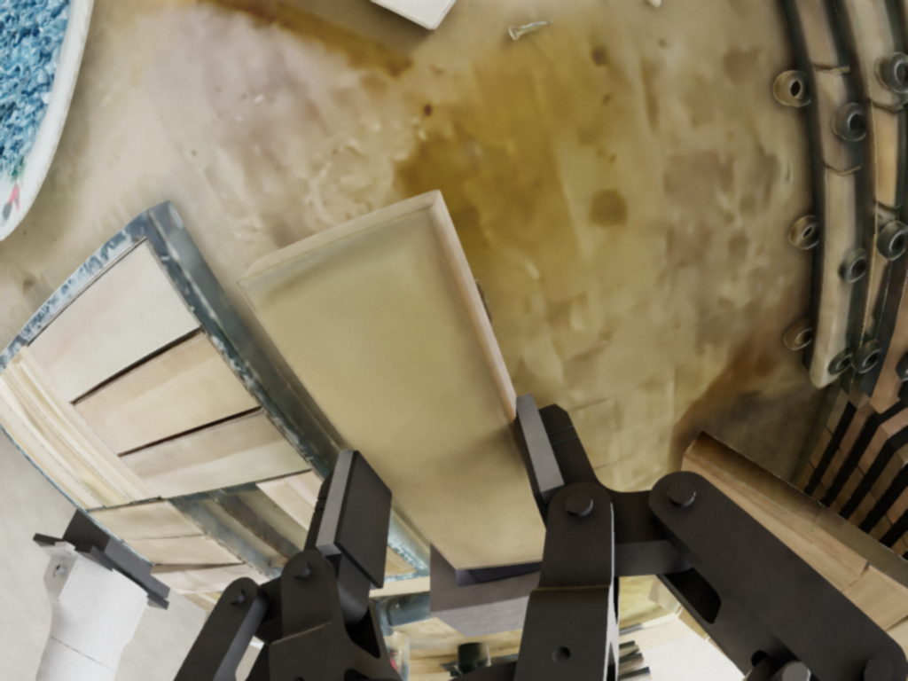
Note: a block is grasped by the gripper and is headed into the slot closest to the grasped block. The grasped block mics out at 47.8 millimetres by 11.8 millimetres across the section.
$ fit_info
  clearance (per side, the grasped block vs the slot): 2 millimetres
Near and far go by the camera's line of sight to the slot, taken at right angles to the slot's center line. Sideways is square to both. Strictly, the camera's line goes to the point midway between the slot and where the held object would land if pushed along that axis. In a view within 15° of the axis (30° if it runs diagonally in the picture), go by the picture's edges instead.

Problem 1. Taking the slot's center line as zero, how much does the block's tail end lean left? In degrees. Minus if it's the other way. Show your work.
Leading end at (508, 553)
50 mm back along its center line: (473, 495)
If it were straight, that would be at (470, 495)
The difference has a component of 1.7 px right
At about 2.98 px/mm, that's 1.7 / 2.98 = 0.6 mm
Its tail end leans asin(0.6 / 50) = 1° that way, so its leading end points left
Final answer: -1
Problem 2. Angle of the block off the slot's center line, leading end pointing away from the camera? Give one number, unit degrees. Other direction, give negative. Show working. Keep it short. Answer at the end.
If it were straight, the block would be seen about 28° from end-on
It's seen about 27° from end-on
Its tail end leans 28 - 27 = 1° toward the camera, so its leading end points away from the camera
Final answer: 1
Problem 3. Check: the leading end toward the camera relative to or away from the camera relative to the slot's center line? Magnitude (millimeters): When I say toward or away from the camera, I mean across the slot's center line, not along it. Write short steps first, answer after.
Leading end at (508, 553), slot at (512, 560)
Gap along the axis ≈ 3.1 mm
Pushed straight in, it lands at (510, 556)
Its miss has a component of 5.1 px away from the camera
Scale that way ≈ 1.99 px/mm
Offset = 5.1 / 1.99 = 2.6 mm
Final answer: 2.6 mm away
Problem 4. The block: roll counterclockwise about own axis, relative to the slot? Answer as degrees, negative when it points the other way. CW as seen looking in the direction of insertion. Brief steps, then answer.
Across its leading end, its midline runs from (455, 558) to (564, 545)
Matched to the slot, that would run from (455, 563) to (563, 540)
So it's rolled about 6° clockwise
Final answer: -6
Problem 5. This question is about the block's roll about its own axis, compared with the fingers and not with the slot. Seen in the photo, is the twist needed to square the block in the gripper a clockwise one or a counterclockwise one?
It's a counterclockwise twist.
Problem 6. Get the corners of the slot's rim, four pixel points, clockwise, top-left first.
(455, 556), (568, 530), (575, 562), (456, 587)
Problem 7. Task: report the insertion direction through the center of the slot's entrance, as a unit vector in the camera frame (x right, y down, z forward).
[0.35, 0.77, 0.54]
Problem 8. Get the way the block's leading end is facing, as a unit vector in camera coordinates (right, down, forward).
[0.33, 0.77, 0.54]
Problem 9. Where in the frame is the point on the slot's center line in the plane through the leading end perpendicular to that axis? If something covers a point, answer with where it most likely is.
(510, 558)
